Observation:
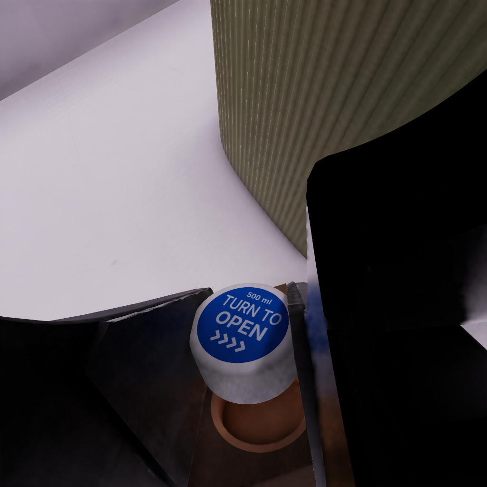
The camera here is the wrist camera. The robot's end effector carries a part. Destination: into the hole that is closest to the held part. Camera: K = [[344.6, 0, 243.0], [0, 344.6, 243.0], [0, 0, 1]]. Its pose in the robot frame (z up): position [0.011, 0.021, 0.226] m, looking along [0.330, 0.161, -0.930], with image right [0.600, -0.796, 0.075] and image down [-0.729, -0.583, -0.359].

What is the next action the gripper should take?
Tilt the part's back end 6° farther from the camera, pivoting on its leading end. Shift the part 5.0 mm farther from the camera. Then slide it straight in.
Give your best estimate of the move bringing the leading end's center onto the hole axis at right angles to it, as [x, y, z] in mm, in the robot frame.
[2.7, 2.9, -3.1]
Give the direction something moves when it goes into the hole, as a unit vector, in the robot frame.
[-0.32, -0.53, -0.78]
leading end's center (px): (250,352)
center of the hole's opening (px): (261,397)
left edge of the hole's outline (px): (217,409)
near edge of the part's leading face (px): (263,402)
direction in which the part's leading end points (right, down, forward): [0.16, 0.77, 0.62]
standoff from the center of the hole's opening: 30.0 mm
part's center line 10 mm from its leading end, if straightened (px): (244,329)
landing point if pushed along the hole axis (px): (265,410)
